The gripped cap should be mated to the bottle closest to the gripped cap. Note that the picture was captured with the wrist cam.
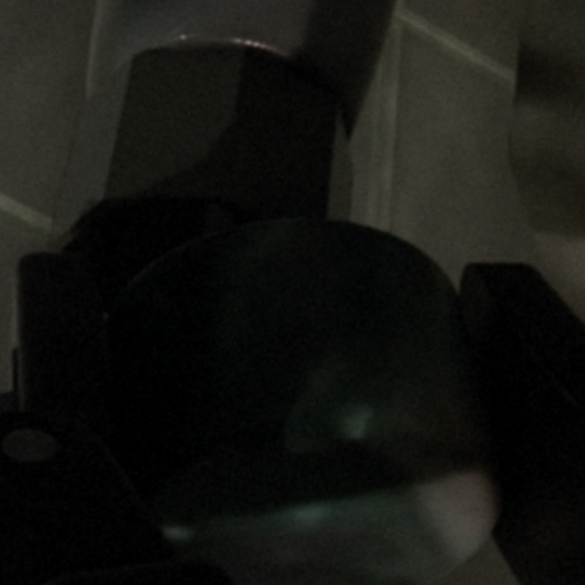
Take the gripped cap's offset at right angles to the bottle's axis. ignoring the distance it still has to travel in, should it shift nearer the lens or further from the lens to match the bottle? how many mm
further from the lens, 3.8 mm
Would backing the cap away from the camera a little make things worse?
No
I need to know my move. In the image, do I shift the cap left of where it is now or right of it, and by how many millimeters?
Left of it, 8.8 mm
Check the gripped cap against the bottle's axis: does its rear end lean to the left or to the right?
Right
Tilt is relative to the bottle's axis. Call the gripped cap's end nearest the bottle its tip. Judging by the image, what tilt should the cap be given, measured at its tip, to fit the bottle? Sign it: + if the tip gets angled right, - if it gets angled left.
13°
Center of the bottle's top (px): (194, 280)
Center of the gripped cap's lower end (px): (275, 320)
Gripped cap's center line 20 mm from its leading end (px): (304, 501)
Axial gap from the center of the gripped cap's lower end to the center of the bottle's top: 5.5 mm
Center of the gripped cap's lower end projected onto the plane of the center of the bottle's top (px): (281, 274)
